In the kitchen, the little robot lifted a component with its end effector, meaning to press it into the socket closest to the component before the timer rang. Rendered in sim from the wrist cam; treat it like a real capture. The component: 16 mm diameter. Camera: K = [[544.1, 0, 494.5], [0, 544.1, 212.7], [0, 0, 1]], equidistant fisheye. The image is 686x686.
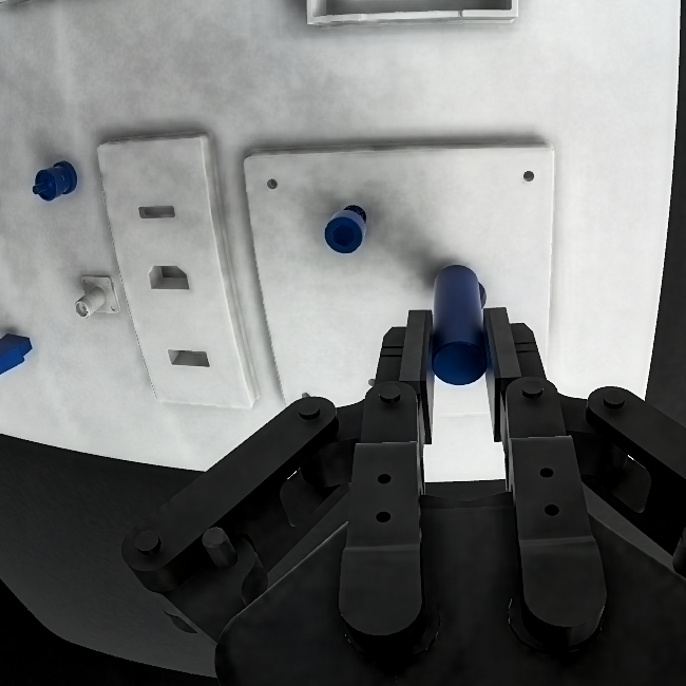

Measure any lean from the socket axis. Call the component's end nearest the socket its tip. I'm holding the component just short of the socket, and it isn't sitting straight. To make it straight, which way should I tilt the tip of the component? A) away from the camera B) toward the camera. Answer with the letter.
A

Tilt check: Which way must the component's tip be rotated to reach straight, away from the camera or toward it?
The tip must be rotated 4° away from the camera.

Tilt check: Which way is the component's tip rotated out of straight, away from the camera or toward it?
The tip is rotated 4° toward the camera.

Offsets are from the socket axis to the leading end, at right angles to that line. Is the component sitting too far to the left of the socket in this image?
Yes

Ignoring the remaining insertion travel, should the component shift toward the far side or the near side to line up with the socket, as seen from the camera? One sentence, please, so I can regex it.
It should shift toward the far side.

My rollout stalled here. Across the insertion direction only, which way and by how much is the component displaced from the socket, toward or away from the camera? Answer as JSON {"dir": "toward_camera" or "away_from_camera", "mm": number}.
{"dir": "toward_camera", "mm": 6}
